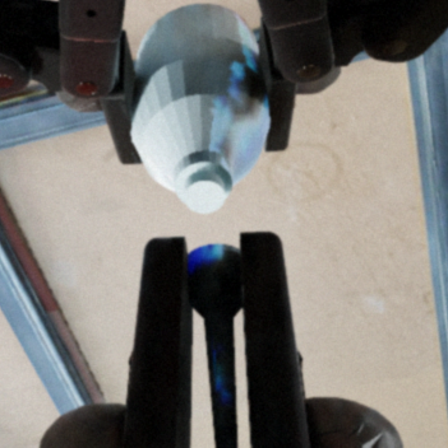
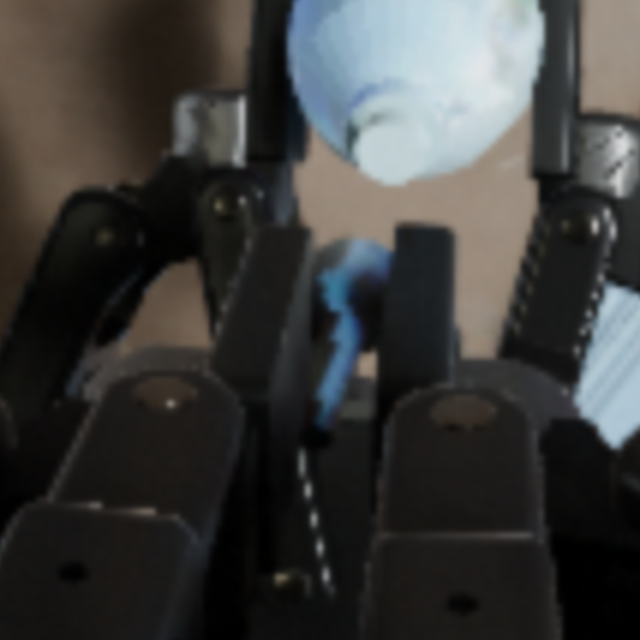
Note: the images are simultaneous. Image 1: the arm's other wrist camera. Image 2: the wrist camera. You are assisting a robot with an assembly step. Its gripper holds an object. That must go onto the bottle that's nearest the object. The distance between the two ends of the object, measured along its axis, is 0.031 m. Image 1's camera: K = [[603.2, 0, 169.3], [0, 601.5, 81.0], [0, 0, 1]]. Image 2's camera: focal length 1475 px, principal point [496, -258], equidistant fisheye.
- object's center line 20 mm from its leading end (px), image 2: [330, 375]
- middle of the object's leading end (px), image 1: [215, 268]
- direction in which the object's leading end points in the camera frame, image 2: [0.03, -0.09, 1.00]
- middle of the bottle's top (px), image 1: [204, 197]
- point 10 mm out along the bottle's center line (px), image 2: [380, 193]
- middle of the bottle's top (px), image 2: [390, 153]
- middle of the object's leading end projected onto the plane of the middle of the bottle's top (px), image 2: [382, 179]
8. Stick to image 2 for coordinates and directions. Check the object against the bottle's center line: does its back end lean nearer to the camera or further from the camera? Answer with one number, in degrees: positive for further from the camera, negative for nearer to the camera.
-8
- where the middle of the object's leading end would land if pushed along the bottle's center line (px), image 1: [208, 182]
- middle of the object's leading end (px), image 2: [354, 289]
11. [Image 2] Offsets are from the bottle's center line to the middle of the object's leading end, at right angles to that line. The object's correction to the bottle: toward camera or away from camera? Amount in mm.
Toward camera, 3.9 mm.
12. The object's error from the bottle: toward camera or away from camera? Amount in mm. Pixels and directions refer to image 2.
Away from camera, 3.9 mm.
